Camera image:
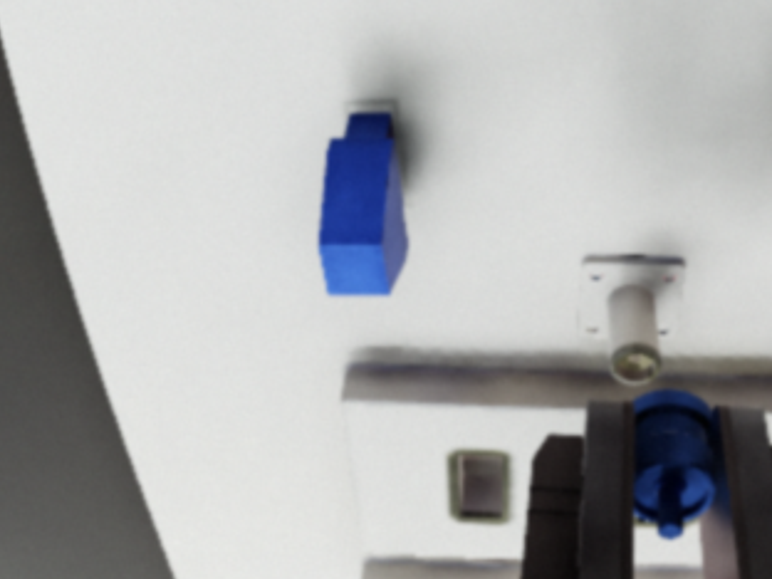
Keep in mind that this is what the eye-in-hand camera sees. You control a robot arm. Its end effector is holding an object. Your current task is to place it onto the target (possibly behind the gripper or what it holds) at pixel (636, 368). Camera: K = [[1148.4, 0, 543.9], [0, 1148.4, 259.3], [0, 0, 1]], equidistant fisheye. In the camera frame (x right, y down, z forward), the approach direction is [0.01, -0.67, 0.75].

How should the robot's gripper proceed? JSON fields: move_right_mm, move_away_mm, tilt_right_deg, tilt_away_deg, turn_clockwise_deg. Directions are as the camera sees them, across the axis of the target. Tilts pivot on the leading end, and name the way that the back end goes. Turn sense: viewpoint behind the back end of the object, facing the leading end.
{"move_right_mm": -4.3, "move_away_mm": 3.1, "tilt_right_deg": 2, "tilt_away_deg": 6, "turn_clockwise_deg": 0}

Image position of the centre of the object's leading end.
[667, 420]

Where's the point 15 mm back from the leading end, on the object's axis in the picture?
[670, 494]

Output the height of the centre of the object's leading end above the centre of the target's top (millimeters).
14.0 mm

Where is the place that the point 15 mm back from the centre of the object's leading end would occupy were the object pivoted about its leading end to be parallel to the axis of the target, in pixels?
[673, 501]
